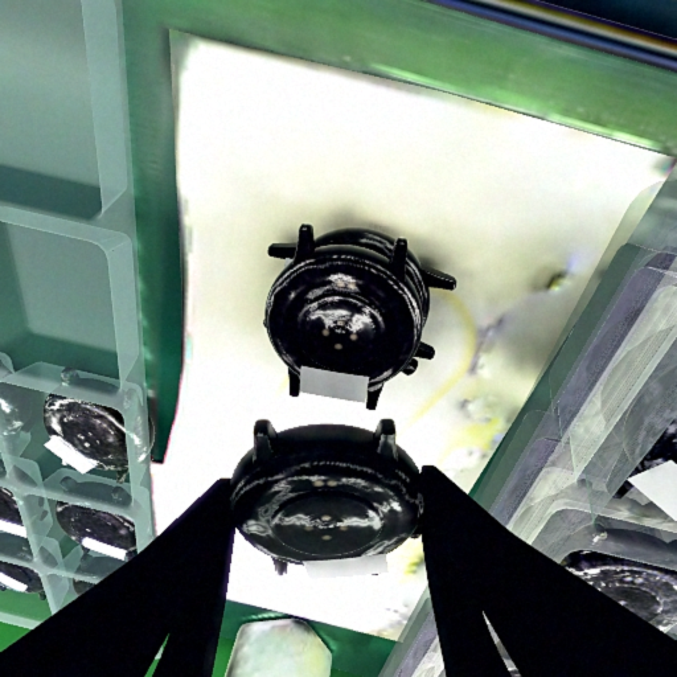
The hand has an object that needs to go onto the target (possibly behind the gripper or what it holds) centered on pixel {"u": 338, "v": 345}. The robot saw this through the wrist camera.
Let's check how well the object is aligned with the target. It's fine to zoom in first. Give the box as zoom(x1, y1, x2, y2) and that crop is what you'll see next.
zoom(140, 180, 540, 580)
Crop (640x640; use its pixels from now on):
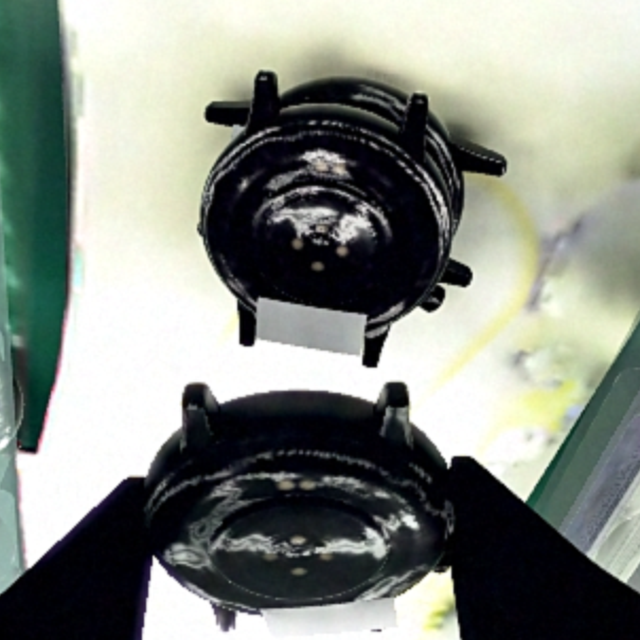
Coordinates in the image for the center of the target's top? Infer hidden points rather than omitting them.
(318, 264)
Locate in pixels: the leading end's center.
(299, 482)
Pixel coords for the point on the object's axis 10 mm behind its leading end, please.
(298, 543)
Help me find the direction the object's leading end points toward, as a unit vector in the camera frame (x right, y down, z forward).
[-0.01, -0.59, 0.81]
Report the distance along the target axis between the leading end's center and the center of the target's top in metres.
0.0308 m
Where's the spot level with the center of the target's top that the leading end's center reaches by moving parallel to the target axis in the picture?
(325, 353)
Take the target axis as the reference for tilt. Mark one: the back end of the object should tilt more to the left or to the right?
left
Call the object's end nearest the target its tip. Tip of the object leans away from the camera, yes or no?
No
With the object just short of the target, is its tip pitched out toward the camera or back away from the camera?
Out toward the camera
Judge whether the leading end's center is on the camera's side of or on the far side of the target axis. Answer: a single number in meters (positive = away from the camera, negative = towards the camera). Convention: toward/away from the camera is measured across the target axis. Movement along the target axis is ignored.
+0.0192
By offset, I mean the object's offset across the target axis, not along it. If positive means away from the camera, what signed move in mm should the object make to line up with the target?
-19.2 mm
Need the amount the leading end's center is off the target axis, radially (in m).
0.0198 m
